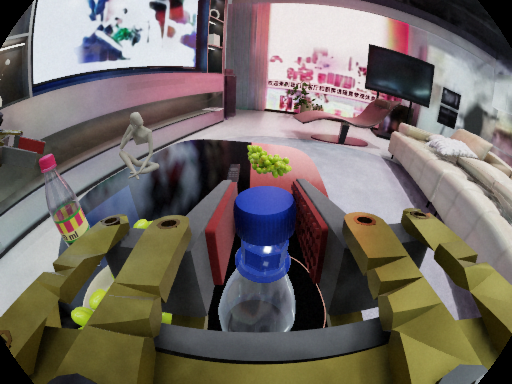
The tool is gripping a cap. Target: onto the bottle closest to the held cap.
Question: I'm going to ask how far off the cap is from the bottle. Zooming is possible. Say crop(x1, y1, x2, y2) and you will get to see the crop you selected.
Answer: crop(210, 190, 310, 290)
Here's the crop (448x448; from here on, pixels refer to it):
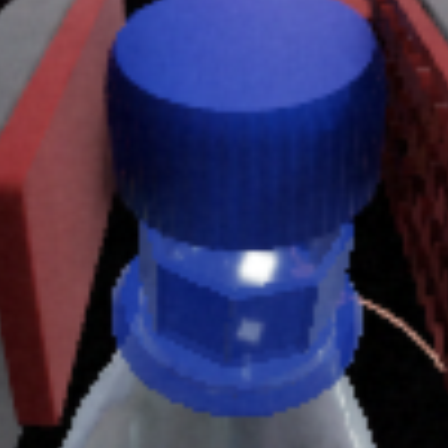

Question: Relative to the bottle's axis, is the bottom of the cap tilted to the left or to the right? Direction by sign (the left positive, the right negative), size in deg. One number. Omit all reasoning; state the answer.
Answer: -5

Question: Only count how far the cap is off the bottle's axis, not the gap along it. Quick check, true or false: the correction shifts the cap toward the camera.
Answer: True

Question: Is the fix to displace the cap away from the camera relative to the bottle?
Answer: No
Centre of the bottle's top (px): x=246, y=218
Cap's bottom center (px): x=246, y=161
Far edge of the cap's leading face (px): x=254, y=89
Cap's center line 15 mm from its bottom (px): x=244, y=46
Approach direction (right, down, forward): [-0.04, 0.86, 0.51]
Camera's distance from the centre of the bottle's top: 10.5 cm
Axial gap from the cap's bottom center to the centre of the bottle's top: 6 mm
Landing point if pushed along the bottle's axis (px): x=243, y=201
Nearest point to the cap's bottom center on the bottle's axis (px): x=250, y=178
